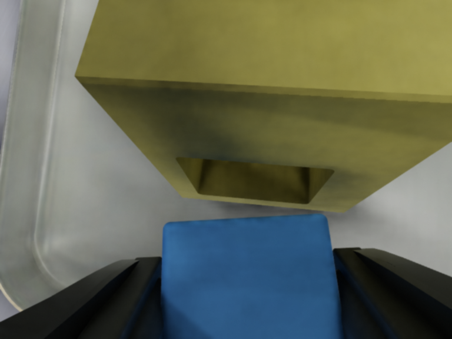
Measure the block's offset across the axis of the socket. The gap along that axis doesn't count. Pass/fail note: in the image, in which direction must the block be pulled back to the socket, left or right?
Right

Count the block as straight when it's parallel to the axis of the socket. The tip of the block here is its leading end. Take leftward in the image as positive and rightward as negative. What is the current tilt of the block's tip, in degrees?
9.0°

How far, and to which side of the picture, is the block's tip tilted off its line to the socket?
9.0° to the left

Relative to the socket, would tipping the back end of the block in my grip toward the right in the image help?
No

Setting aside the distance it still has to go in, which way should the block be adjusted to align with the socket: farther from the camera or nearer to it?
Farther

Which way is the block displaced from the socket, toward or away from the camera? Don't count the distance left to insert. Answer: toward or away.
toward

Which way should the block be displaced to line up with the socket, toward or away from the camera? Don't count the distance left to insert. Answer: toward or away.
away
